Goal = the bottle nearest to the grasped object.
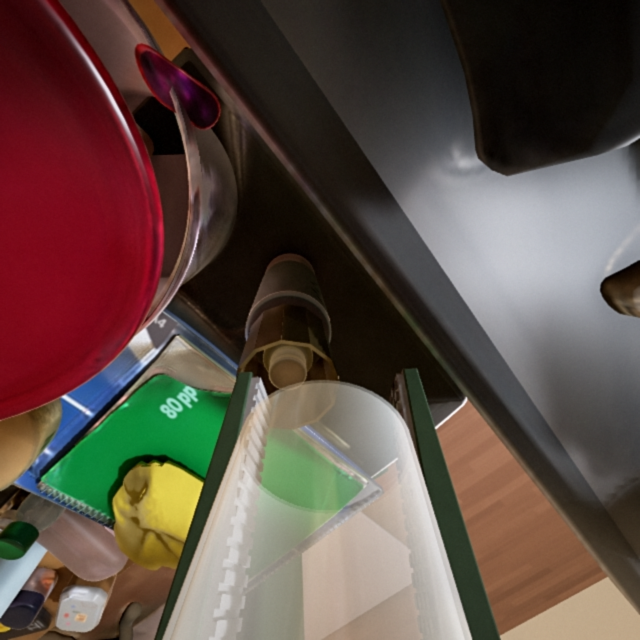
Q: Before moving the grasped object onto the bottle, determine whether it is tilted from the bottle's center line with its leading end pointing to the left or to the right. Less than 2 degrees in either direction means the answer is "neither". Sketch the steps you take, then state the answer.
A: Leading end at [324, 452]
30 mm back along its center line: [320, 577]
If it were straight, that would be at [341, 575]
The difference has a component of 21.0 px to the left
At about 5.4 px/mm, that's 21.0 / 5.4 = 3.9 mm
Its rear end leans asin(3.9 / 30) = 7° that way, so its leading end points to the right
Answer: right
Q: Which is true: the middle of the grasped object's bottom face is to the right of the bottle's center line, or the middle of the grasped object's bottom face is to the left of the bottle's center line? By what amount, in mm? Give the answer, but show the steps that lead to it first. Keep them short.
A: Leading end at [324, 452], bottle at [287, 388]
Gap along the axis ≈ 38.0 mm
Pushed straight on, it lands at [314, 379]
Its miss has a component of 27.8 px to the right
Scale that way ≈ 2.57 px/mm
Offset = 27.8 / 2.57 = 10.8 mm
Answer: right, 10.8 mm
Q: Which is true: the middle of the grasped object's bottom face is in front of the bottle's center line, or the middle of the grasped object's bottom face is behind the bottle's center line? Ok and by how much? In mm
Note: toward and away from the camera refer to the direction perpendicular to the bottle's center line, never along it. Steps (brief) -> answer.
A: Leading end at [324, 452], bottle at [287, 388]
Gap along the axis ≈ 38.0 mm
Pushed straight on, it lands at [314, 379]
Its miss has a component of 7.0 px toward the viewer
Scale that way ≈ 2.21 px/mm
Offset = 7.0 / 2.21 = 3.2 mm
Answer: in front, 3.2 mm
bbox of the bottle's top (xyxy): [234, 340, 338, 429]
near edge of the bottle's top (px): [284, 340]
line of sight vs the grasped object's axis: 45 degrees
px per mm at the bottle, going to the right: 2.6
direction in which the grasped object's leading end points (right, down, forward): [0.04, -0.37, 0.93]
